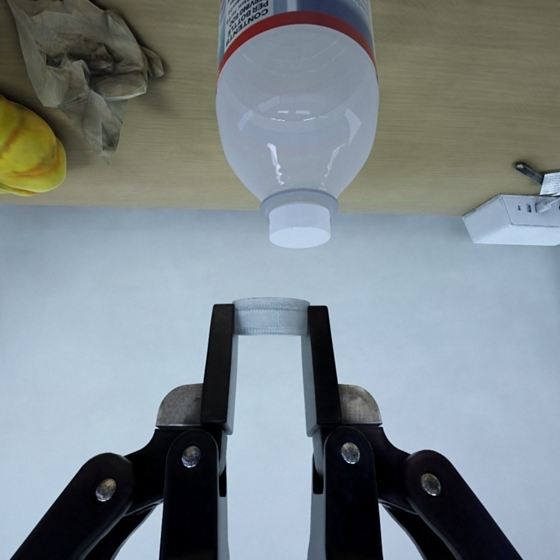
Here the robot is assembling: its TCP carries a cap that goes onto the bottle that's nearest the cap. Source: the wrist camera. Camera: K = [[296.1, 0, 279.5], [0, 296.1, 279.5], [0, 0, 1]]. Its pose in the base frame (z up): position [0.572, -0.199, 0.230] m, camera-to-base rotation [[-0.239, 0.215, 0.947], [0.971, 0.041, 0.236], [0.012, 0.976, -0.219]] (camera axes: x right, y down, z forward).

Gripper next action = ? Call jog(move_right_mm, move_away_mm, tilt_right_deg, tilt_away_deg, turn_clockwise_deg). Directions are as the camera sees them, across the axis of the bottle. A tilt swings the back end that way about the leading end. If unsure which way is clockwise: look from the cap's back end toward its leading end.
jog(10.7, -3.9, 1, -1, 0)

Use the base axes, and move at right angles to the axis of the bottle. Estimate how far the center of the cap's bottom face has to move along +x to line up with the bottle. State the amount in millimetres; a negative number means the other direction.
-7

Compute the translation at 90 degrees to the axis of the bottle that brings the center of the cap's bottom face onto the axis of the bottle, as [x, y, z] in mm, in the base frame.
[-6.6, 9.3, 0.0]

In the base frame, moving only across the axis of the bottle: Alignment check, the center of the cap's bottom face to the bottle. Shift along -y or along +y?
+y

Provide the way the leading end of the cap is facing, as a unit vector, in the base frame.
[-0.01, 0.01, -1.00]

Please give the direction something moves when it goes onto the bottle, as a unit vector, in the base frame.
[0.00, 0.00, -1.00]
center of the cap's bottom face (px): [271, 302]
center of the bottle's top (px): [299, 238]
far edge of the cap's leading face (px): [272, 307]
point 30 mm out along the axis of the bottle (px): [301, 321]
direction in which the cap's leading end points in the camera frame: [0.00, -0.98, 0.21]
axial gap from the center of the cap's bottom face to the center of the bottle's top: 23 mm
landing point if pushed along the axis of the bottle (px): [270, 243]
